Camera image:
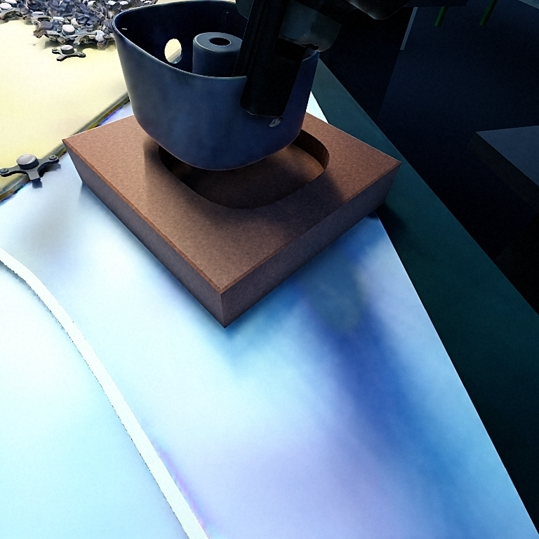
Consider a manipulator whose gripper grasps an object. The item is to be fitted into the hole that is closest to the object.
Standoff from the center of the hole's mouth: 11 mm
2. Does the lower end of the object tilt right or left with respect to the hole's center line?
Left
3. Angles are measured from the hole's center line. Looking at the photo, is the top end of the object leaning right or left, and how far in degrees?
Right, 4°
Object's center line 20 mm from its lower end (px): (219, 87)
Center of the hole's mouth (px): (245, 150)
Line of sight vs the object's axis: 60°
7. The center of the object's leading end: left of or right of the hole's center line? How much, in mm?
14 mm left
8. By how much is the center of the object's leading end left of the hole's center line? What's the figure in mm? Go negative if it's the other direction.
14
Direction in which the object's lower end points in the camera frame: [-0.12, 0.60, 0.79]
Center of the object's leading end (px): (219, 125)
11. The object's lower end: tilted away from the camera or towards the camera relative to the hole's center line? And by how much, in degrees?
1° away
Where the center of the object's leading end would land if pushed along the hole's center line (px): (221, 143)
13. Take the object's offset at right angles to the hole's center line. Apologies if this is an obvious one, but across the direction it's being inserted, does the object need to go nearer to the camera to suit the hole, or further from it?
nearer
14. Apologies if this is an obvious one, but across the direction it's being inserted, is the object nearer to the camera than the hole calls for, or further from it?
further
